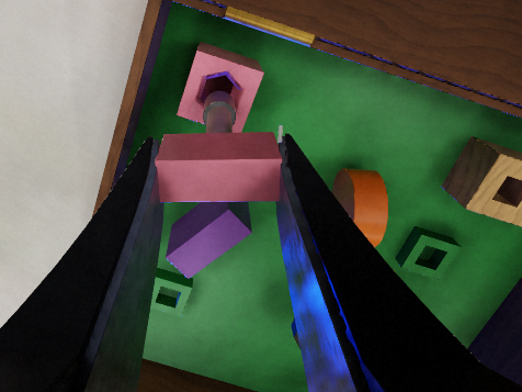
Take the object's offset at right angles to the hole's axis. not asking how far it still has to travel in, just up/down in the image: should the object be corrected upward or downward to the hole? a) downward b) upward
b

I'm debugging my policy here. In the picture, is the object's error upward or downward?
Downward

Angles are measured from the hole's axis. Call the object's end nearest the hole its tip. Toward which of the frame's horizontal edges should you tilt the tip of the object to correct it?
Toward the bottom edge

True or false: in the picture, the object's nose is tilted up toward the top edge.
True

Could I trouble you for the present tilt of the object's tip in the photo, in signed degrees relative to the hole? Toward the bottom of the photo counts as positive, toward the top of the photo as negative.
-2°
